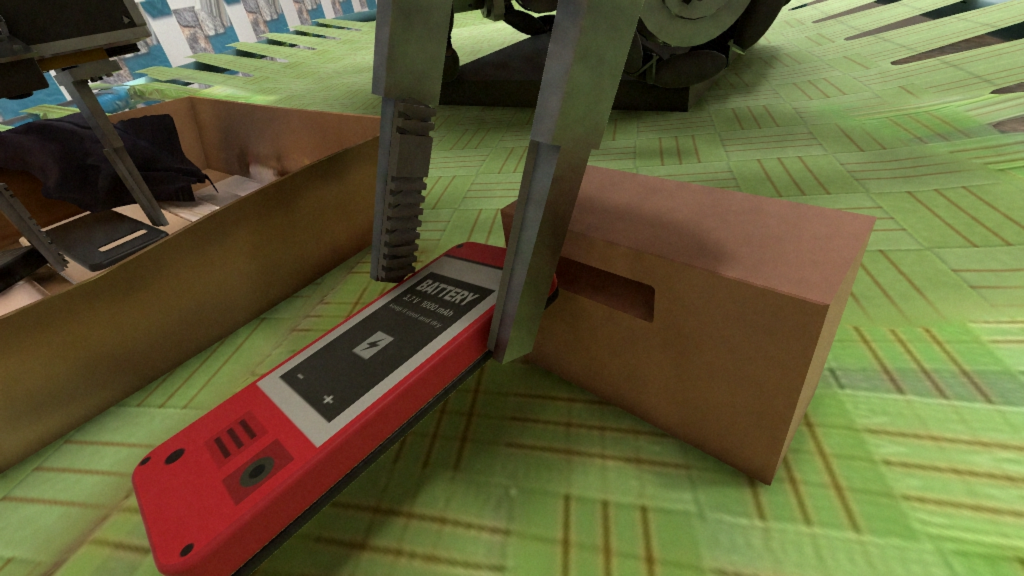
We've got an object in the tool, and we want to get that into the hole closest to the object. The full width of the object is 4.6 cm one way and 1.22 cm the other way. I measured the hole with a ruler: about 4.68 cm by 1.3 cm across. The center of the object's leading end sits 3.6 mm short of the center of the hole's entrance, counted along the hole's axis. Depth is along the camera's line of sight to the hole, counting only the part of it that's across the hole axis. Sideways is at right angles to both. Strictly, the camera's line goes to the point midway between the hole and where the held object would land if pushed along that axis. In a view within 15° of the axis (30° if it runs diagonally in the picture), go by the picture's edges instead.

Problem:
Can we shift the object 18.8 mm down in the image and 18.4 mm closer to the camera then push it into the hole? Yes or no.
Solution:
No. Swing the object's tail end 3° closer to the camera, pivoting on its leading end. Twist it 9° clockwise, as seen from its tail end. Then make that move, and slide it straight in.
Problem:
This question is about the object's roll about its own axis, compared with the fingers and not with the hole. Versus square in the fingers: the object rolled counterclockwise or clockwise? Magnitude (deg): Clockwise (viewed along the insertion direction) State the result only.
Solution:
counterclockwise, 14°
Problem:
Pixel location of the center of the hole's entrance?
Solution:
(583, 280)
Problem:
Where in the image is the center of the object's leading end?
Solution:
(511, 262)
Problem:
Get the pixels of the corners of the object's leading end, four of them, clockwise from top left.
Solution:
(467, 238), (553, 255), (562, 288), (478, 267)
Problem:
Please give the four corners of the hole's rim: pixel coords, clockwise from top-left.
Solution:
(523, 243), (655, 287), (653, 324), (527, 275)
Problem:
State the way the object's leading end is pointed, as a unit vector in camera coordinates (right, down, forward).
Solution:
[0.66, -0.54, 0.52]
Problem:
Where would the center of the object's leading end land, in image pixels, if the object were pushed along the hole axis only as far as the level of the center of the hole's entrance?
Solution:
(518, 257)
